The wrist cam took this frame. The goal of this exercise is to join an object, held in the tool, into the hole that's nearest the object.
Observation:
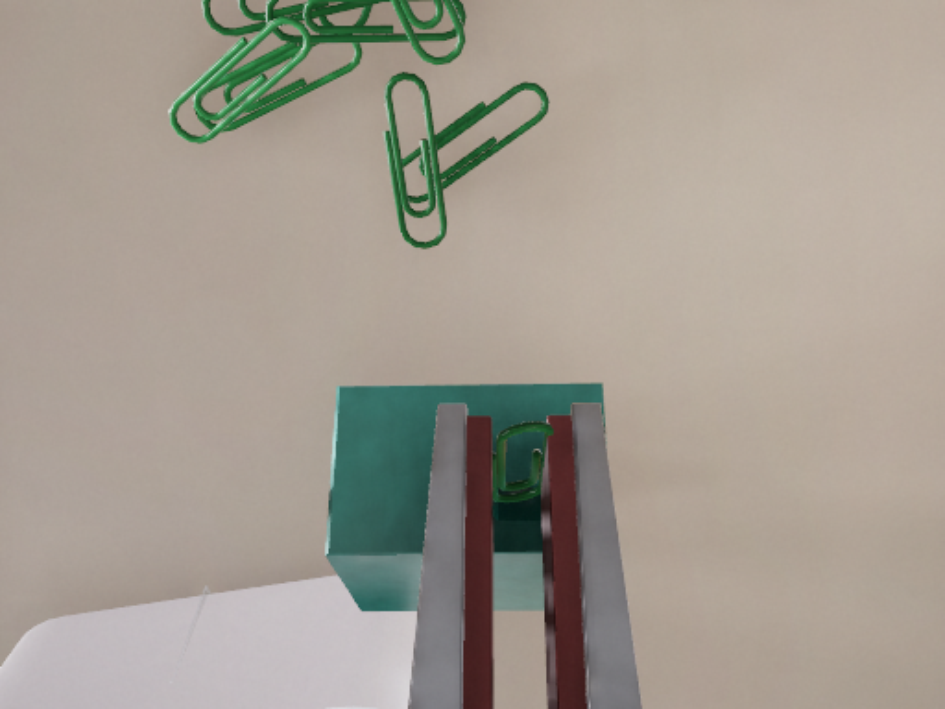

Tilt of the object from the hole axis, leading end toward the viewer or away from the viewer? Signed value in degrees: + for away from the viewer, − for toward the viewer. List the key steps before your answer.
If it were straight, the object would be seen about 18° from end-on
It's seen about 16° from end-on
Its tail end leans 18 - 16 = 2° toward the viewer, so its leading end points away from the viewer
=> 2
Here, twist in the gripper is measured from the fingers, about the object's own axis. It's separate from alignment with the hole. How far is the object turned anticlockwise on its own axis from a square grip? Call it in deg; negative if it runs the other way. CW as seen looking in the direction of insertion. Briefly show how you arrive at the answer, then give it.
Across its leading end, its midline runs from (496, 502) to (538, 495)
Square in the fingers, that would run from (496, 498) to (538, 498)
So it's rolled about 10° anticlockwise
=> 10
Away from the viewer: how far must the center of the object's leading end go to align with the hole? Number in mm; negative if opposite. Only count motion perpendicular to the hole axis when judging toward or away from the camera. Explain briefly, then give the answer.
Leading end at (517, 498), hole at (531, 503)
Gap along the axis ≈ 2.4 mm
Pushed straight in, it lands at (517, 503)
Its miss has a component of 0.9 px toward the viewer
Scale that way ≈ 6.59 px/mm
Offset = 0.9 / 6.59 = 0.1 mm
=> 0.1
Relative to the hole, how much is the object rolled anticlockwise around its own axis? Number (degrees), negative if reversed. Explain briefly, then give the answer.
Across its leading end, its midline runs from (496, 502) to (538, 495)
Matched to the hole, that would run from (496, 498) to (538, 498)
So it's rolled about 10° anticlockwise
=> 10
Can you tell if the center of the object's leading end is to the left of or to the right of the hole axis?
left
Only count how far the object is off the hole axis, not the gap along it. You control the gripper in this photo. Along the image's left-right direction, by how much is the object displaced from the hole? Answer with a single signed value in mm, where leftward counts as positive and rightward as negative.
+2.1 mm
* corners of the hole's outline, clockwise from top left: (490, 487), (572, 486), (573, 519), (490, 520)
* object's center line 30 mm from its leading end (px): (520, 425)
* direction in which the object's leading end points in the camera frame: [0.03, 0.41, 0.91]
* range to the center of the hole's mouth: 14.6 cm
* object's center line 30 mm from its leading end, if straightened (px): (518, 418)
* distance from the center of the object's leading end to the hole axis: 2.1 mm
